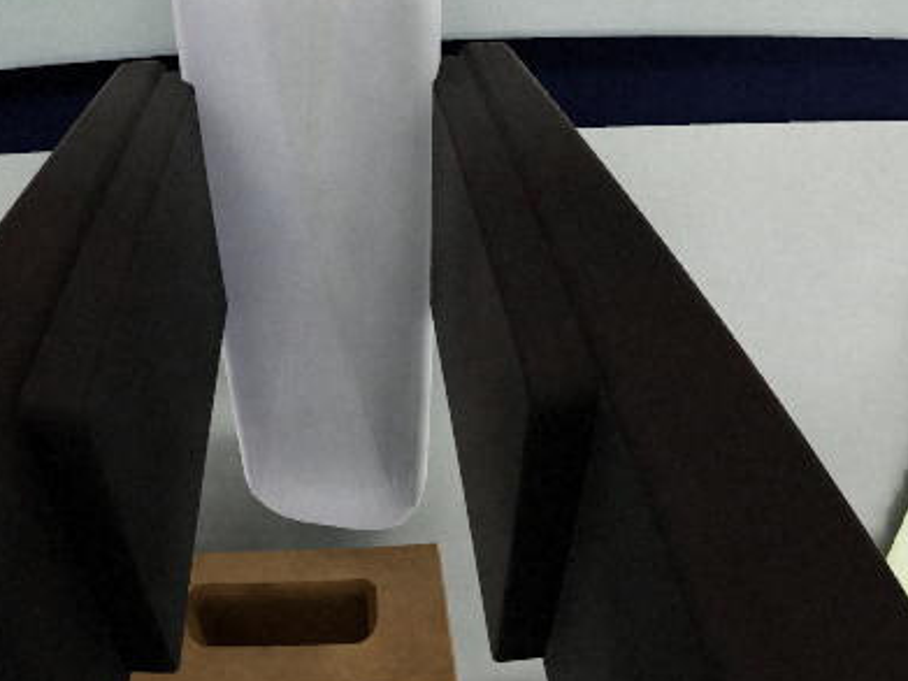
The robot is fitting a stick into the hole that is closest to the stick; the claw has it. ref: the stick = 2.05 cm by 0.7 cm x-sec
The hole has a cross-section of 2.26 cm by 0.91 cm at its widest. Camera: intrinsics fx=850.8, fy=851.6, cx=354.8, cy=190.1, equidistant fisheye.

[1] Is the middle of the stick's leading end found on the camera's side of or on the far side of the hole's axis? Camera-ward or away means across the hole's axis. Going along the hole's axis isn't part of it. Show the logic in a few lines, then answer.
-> Leading end at (337,510), hole at (280,613)
Gap along the axis ≈ 6.6 mm
Pushed straight in, it lands at (339,542)
Its miss has a component of 63.1 px away from the camera
Scale that way ≈ 6.7 px/mm
Offset = 63.1 / 6.7 = 9.4 mm
Final answer: Far side
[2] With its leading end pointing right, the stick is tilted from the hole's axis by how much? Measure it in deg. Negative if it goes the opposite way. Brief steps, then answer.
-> Leading end at (337,510)
50 mm back along its center line: (310,135)
If it were straight, that would be at (307,129)
The difference has a component of 1.8 px right
At about 12.06 px/mm, that's 1.8 / 12.06 = 0.1 mm
Its rear end leans asin(0.1 / 50) = 0° that way
Final answer: 0
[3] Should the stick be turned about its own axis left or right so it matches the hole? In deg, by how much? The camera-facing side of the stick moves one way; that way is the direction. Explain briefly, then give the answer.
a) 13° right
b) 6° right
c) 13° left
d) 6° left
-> Across its leading end, its midline runs from (277,502) to (398,518)
Matched to the hole, that would run from (275,513) to (399,507)
So it's rolled about 13° left
Final answer: a
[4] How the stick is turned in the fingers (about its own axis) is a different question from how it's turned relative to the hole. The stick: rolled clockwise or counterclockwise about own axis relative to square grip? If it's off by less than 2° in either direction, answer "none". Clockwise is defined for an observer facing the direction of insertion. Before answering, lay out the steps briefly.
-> Across its leading end, its midline runs from (277,502) to (398,518)
Square in the fingers, that would run from (275,513) to (399,507)
So it's rolled about 13° clockwise
Final answer: Clockwise
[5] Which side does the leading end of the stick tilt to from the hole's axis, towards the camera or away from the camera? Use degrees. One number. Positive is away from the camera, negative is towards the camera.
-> 1
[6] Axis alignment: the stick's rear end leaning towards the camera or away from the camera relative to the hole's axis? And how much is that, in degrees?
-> Towards, 1°
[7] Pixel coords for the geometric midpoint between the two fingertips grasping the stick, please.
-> (319,180)
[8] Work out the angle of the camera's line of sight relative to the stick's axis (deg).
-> 37°
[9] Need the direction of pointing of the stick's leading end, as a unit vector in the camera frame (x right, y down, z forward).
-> [0.03, 0.85, 0.53]
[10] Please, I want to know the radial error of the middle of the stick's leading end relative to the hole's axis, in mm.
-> 12.5 mm
